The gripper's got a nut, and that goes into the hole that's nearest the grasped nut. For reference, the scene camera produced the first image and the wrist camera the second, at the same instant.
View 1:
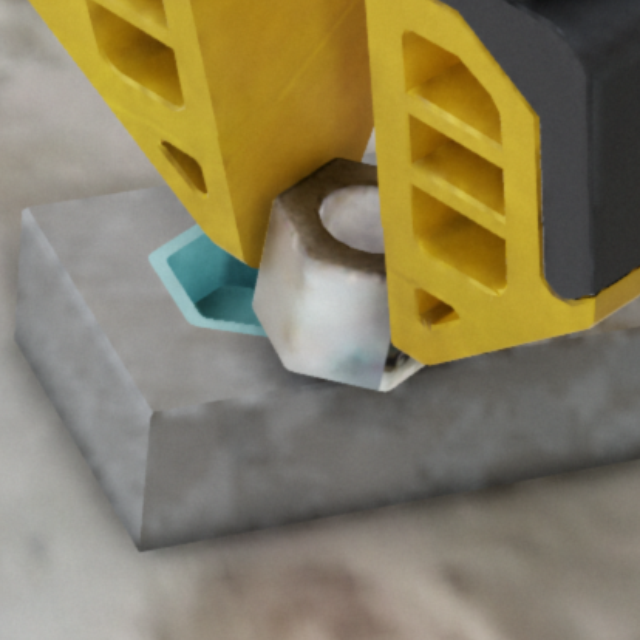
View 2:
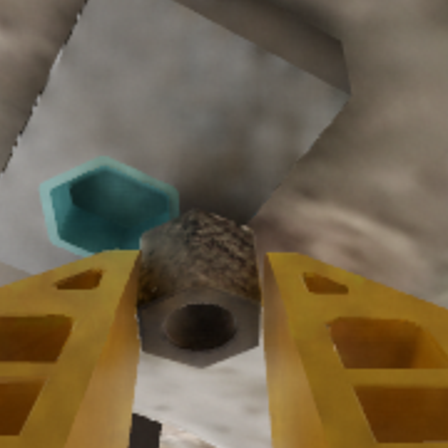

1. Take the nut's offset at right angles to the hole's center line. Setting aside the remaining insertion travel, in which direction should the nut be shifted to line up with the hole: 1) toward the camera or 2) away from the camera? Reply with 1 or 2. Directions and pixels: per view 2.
1
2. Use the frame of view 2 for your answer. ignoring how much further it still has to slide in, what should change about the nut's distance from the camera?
make it closer
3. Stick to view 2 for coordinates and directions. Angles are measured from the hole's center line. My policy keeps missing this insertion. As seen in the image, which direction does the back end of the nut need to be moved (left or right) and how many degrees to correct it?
Left, 6 degrees
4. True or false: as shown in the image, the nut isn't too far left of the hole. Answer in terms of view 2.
True
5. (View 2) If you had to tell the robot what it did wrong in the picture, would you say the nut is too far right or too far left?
I'd say it's too far right.
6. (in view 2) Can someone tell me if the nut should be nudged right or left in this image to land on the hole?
It should be nudged left.
